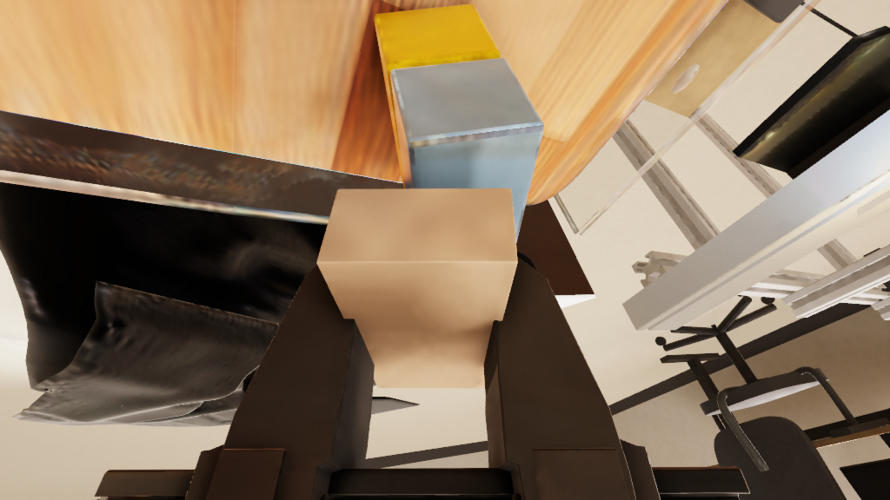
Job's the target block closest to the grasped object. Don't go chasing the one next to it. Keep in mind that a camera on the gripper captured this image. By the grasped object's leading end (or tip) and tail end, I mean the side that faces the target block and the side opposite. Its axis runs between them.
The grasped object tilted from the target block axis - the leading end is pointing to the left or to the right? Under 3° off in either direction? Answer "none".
Right
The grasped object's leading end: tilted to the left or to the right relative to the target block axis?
Right
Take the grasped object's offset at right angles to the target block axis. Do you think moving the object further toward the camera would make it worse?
Yes
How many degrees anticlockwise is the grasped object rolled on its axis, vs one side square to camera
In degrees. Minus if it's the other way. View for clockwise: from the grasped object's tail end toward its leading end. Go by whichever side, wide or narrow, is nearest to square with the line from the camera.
3
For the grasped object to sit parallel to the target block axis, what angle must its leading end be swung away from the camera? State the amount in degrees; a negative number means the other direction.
-2
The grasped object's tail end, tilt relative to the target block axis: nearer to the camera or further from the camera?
Nearer
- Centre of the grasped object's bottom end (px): (430, 281)
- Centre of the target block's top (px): (471, 229)
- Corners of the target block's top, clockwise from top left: (406, 142), (548, 123), (509, 279), (423, 295)
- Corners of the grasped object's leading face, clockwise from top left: (337, 187), (512, 187), (483, 335), (384, 335)
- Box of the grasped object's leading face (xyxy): [337, 187, 512, 335]
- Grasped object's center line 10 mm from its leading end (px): (429, 321)
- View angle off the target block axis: 53°
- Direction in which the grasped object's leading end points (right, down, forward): [0.01, -0.80, 0.59]
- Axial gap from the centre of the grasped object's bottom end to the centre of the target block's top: 15 mm
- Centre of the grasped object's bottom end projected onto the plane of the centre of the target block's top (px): (420, 231)
